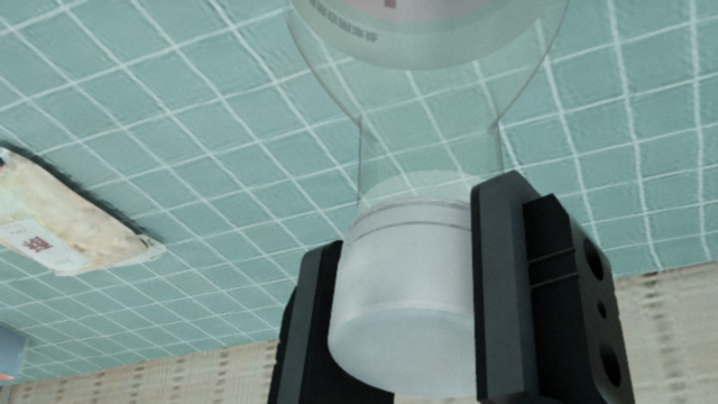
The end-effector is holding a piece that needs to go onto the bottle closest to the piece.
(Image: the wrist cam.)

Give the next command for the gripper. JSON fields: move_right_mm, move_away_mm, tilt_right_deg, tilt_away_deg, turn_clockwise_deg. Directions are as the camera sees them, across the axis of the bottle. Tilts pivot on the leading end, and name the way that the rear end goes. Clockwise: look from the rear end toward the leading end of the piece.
{"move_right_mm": 0.6, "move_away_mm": -5.7, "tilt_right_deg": 4, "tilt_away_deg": 6, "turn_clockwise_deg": 0}
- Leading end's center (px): [429, 251]
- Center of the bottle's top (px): [431, 214]
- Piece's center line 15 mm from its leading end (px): [425, 326]
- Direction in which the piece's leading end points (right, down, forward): [0.12, -0.77, 0.63]
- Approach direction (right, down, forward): [0.03, -0.83, 0.55]
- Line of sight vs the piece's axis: 54 degrees
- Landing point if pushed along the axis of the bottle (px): [429, 231]
